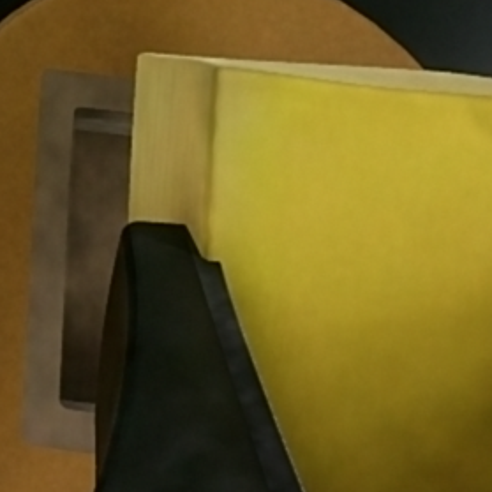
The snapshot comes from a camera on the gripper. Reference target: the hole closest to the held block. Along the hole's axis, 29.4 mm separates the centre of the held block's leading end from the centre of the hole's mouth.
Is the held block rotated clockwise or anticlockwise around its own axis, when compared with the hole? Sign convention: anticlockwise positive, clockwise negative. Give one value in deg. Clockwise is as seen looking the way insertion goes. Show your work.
Across its leading end, its midline runs from (280, 389) to (295, 61)
Matched to the hole, that would run from (275, 388) to (301, 61)
So it's rolled about 2° anticlockwise
Answer: 2

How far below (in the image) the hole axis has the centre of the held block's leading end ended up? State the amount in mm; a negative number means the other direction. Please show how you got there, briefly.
Leading end at (288, 224), hole at (208, 267)
Gap along the axis ≈ 29.4 mm
Pushed straight in, it lands at (201, 235)
Its miss has a component of 31.6 px toward the top of the picture
Scale that way ≈ 8.16 px/mm
Offset = 31.6 / 8.16 = 3.9 mm
Answer: -3.9

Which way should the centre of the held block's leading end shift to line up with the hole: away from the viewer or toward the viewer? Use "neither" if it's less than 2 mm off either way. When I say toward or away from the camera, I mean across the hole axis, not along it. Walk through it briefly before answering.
Leading end at (288, 224), hole at (208, 267)
Gap along the axis ≈ 29.4 mm
Pushed straight in, it lands at (201, 235)
Its miss has a component of 2.0 px toward the viewer
Scale that way ≈ 7.68 px/mm
Offset = 2.0 / 7.68 = 0.3 mm
Answer: neither

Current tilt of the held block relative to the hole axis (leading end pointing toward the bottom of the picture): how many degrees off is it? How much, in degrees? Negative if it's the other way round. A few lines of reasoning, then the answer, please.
Leading end at (288, 224)
30 mm back along its center line: (391, 292)
If it were straight, that would be at (422, 207)
The difference has a component of 81.9 px toward the bottom of the picture
At about 12.48 px/mm, that's 81.9 / 12.48 = 6.6 mm
Its back end leans asin(6.6 / 30) = 13° that way, so its leading end points toward the top of the picture
Answer: -13

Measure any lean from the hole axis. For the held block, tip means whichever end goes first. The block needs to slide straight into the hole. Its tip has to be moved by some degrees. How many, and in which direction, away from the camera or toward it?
7 degrees, toward the camera.

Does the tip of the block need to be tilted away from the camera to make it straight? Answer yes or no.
no
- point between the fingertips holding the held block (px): (362, 329)
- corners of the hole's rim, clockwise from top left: (72, 107), (346, 132), (349, 434), (58, 411)
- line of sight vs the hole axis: 18 deg
